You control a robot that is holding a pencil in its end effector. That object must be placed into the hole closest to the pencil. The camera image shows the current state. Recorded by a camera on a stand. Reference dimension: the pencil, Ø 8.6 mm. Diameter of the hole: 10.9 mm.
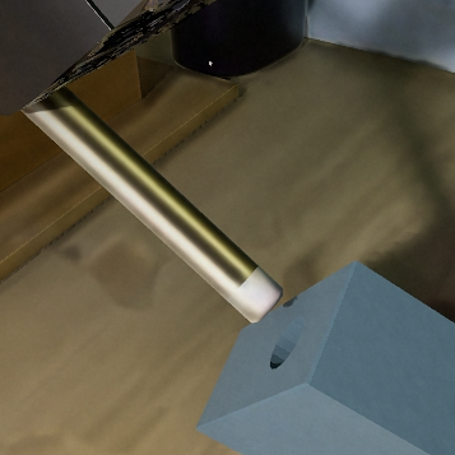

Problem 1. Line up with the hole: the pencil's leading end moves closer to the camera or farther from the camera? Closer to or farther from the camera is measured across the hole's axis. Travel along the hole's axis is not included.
closer
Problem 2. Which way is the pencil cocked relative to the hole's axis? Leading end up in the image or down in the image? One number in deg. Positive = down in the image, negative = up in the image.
12
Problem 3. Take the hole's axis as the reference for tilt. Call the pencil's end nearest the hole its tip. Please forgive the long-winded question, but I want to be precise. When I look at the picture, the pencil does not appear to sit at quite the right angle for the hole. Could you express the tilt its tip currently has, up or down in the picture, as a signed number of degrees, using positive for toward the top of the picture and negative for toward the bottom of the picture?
-12°
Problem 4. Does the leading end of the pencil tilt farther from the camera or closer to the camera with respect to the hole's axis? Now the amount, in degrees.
8° closer
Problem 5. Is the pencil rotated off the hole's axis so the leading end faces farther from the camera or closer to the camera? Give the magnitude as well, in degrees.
8° closer
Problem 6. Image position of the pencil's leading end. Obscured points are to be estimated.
(270, 308)
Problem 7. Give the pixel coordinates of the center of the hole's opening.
(286, 342)
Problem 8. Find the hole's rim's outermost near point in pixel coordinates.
(294, 347)
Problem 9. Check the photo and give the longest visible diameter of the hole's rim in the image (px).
60
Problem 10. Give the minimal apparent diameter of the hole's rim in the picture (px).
18
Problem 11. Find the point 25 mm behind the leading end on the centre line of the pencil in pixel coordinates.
(169, 214)
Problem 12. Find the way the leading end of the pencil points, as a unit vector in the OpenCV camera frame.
[0.72, 0.69, 0.10]
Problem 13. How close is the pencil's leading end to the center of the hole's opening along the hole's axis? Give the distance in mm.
4.9 mm
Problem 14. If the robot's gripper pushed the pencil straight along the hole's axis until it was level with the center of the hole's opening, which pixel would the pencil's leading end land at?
(292, 321)
